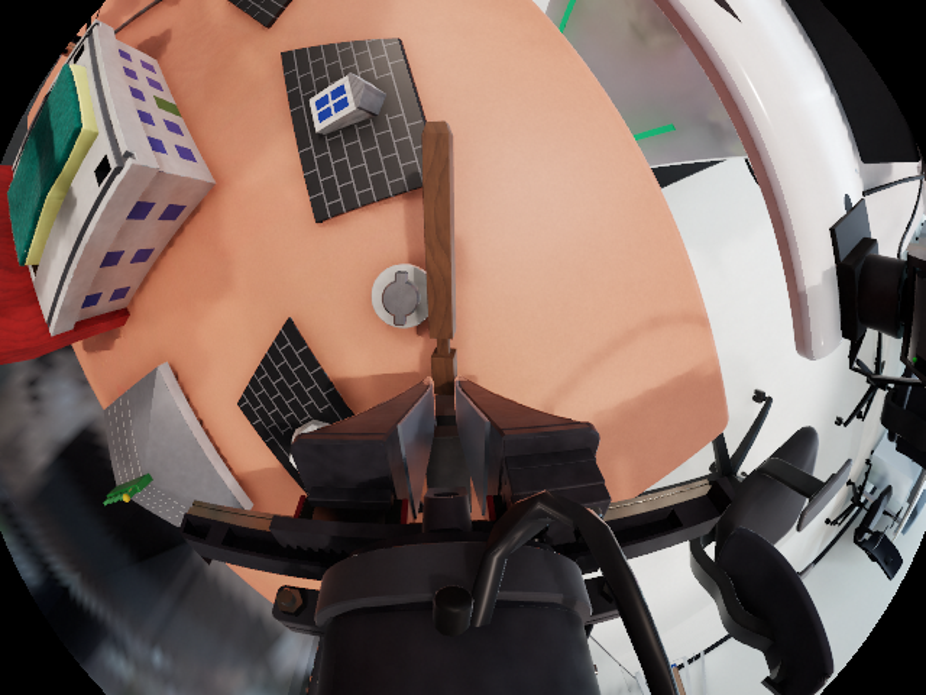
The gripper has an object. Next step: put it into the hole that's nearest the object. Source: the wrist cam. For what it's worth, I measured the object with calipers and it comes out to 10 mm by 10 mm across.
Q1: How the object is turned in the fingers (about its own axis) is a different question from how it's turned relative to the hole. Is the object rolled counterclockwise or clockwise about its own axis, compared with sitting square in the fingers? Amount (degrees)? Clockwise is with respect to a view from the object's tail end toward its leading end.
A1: Can't tell exactly from this view: probably between 35.0° clockwise and 3.0° clockwise. I'd look again from closer, or from another side.

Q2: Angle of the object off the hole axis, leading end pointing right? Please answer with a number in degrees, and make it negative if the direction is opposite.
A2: -0.5

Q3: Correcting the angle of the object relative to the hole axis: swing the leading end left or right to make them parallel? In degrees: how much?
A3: 0.5° right

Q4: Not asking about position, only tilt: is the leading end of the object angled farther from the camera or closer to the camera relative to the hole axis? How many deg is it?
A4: 12.6° farther

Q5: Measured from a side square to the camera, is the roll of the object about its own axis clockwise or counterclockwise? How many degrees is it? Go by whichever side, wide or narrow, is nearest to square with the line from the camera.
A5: Unclear from this view: somewhere between 28.0° clockwise and 4.0° counterclockwise. I'd look again from closer, or from another side.

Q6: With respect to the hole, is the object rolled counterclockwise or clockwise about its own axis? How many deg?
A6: Hard to tell from this view: probably between 24.0° clockwise and 8.0° counterclockwise. I'd look again from closer, or from another side.
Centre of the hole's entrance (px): (447, 420)
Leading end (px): (445, 389)
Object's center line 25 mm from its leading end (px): (443, 341)
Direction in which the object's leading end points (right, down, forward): [0.01, 0.88, 0.47]

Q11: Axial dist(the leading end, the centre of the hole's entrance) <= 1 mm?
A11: No
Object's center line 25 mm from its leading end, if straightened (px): (442, 337)
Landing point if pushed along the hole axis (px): (447, 417)
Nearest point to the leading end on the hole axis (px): (445, 392)
